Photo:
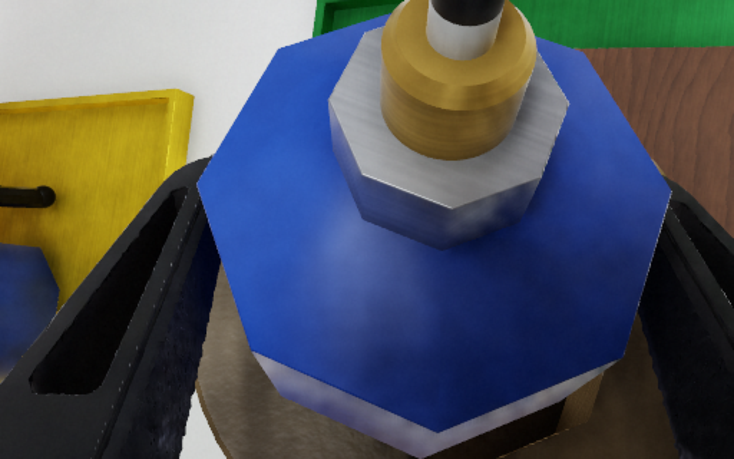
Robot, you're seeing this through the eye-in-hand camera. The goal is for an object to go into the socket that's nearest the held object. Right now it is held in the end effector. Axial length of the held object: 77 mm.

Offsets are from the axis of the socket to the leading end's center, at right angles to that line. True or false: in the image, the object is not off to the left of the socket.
False

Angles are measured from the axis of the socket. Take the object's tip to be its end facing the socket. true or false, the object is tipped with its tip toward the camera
true

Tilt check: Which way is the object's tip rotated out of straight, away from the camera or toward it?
The tip is rotated 2° toward the camera.

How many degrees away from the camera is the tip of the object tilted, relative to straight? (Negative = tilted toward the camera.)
-2°
